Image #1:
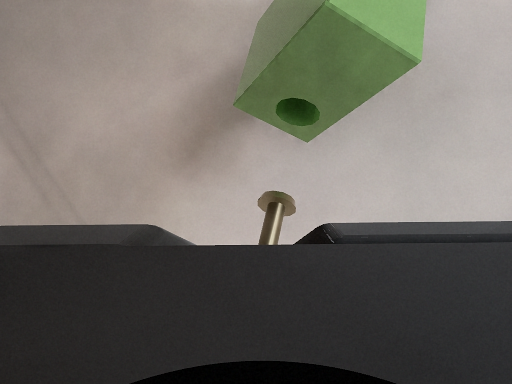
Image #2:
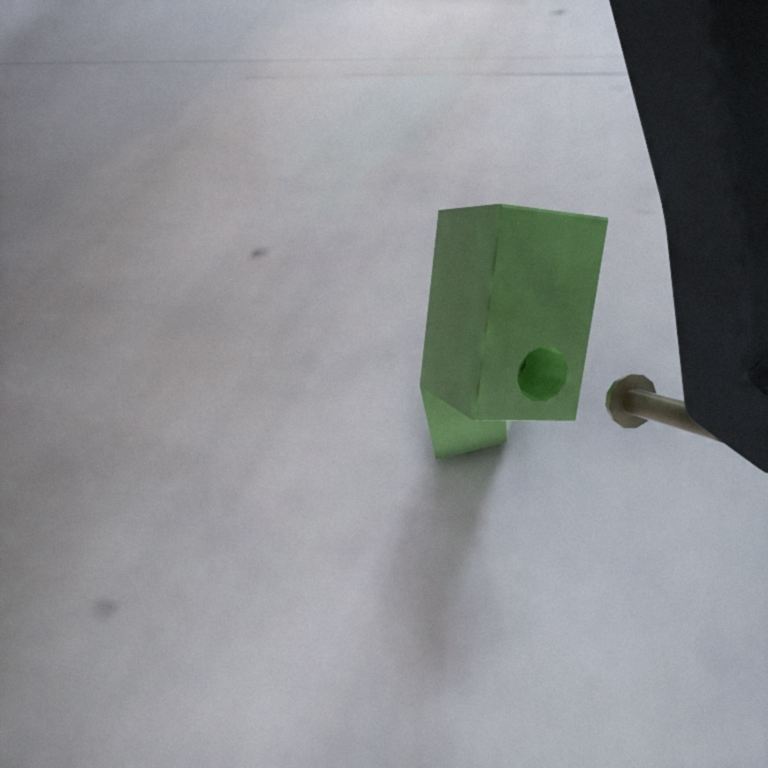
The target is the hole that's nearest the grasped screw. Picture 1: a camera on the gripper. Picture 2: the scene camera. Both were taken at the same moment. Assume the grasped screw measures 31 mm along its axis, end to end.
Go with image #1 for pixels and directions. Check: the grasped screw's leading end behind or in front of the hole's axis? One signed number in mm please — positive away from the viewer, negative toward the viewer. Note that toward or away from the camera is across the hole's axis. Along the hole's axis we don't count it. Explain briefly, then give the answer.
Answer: Image #1: leading end at [278, 196], hole at [297, 112]
Image #2: leading end at [622, 398], hole at [542, 374]
Let g be the gap along the axis, d the offset away from image #1's camera, and s the offset to the right in image #1
s ≈ 0.0 mm
In image #1 it looks 22.1 mm out along the axis: 0.81 g + 0.59 d = 22.1
In image #2 it looks -1.2 mm across the axis (down is positive): 0.75 d - 0.66 s = -1.2
Solving: g = 28.4 mm, d = -1.6 mm
=> -1.6

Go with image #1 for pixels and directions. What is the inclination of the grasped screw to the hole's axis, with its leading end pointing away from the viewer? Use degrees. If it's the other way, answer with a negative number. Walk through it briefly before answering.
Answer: Leading end at [278, 196]
10 mm back along its center line: [271, 230]
If it were straight, that would be at [271, 231]
The difference has a component of 1.1 px toward the viewer
At about 1.42 px/mm, that's 1.1 / 1.42 = 0.8 mm
Its back end leans asin(0.8 / 10) = 5° that way, so its leading end points away from the viewer
=> 5
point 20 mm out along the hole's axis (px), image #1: [284, 171]
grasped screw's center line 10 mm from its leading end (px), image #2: [660, 408]
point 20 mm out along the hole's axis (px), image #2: [596, 395]
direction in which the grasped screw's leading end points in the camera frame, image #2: [-0.27, -0.15, 0.95]
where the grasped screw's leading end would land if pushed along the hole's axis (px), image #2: [541, 368]
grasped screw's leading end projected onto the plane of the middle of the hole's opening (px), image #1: [298, 109]

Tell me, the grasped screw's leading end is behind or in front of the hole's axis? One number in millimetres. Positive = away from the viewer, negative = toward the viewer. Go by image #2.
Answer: -1.1

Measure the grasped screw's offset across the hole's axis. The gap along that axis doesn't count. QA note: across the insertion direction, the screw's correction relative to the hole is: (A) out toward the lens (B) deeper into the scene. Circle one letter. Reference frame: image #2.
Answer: B
